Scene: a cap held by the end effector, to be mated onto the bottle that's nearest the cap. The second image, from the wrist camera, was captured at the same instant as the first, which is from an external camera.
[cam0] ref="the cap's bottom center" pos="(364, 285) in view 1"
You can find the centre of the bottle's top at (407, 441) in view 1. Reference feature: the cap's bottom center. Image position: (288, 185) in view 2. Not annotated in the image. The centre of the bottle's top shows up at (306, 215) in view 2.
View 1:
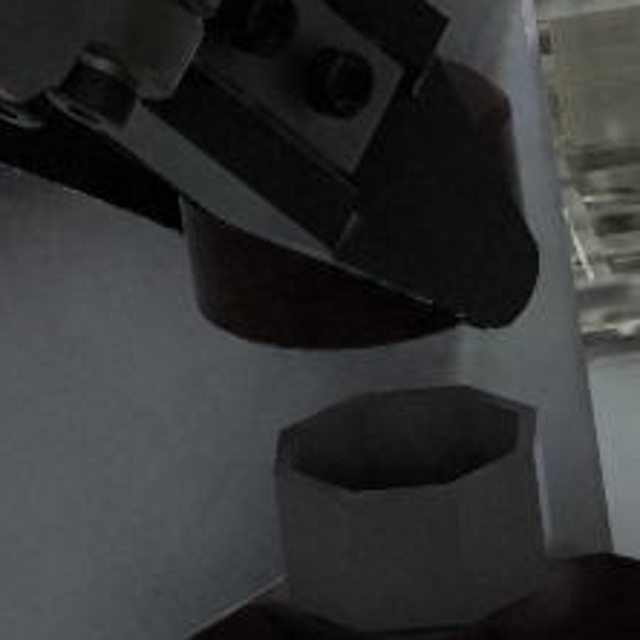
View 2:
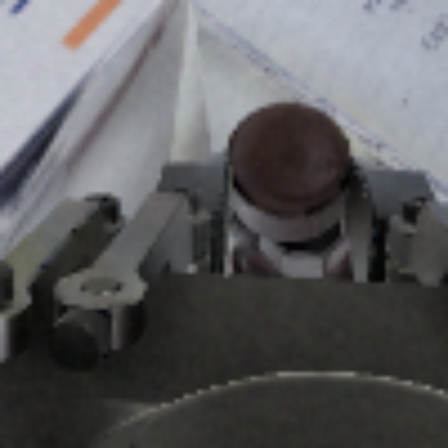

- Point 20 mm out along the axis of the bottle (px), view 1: (378, 211)
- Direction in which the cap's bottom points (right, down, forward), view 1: [0.12, 0.92, 0.38]
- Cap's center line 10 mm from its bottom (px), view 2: (289, 165)
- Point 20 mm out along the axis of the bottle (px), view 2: (311, 178)
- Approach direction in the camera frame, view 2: [-0.02, 0.57, 0.82]
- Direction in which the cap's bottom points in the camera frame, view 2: [-0.02, 0.57, 0.82]
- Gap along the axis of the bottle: 1.2 cm
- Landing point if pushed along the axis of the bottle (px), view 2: (286, 206)
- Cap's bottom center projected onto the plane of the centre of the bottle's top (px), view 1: (381, 420)
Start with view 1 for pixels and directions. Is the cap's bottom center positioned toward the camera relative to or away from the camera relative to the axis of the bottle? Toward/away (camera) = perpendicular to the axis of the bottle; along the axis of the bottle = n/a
Away
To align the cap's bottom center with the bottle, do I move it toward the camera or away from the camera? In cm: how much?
0.5 cm toward
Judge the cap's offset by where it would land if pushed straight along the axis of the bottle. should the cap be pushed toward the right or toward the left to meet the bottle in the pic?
toward the right
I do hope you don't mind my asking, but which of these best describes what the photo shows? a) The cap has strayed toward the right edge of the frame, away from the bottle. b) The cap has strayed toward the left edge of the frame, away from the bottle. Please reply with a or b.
b
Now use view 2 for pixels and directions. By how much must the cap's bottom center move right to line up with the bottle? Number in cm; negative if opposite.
0.5
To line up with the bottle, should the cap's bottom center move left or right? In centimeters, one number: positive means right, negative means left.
0.5
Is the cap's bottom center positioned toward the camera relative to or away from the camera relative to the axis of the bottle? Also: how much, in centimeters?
0.1 cm away
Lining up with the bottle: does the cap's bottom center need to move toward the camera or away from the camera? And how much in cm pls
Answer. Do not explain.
0.1 cm toward
